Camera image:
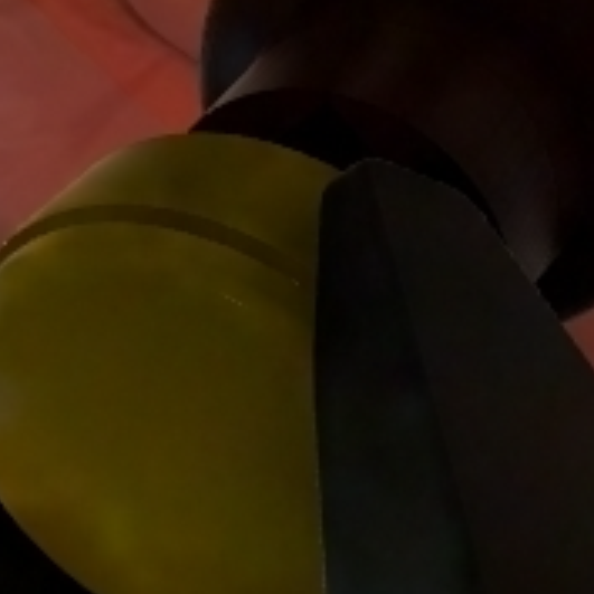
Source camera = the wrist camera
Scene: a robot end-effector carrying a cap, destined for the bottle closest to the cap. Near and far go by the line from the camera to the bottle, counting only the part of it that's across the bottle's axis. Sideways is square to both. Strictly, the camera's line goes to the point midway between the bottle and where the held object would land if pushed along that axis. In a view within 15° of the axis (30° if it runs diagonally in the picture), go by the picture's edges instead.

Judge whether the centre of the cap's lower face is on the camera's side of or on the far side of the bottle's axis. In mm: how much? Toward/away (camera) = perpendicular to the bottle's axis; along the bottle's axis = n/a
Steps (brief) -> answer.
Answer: Leading end at [259, 358], bottle at [325, 264]
Gap along the axis ≈ 9.7 mm
Pushed straight on, it lands at [308, 291]
Its miss has a component of 31.4 px away from the camera
Scale that way ≈ 9.12 px/mm
Offset = 31.4 / 9.12 = 3.4 mm
Answer: 3.4 mm to the far side
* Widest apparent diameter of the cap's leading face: 507 px
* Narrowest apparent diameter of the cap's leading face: 354 px
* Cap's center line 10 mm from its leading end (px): [202, 438]
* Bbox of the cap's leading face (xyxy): [44, 132, 505, 544]
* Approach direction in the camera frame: [0.44, -0.59, 0.68]
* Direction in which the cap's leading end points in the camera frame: [0.44, -0.60, 0.67]
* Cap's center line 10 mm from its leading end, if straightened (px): [201, 437]
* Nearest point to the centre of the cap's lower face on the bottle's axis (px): [276, 332]
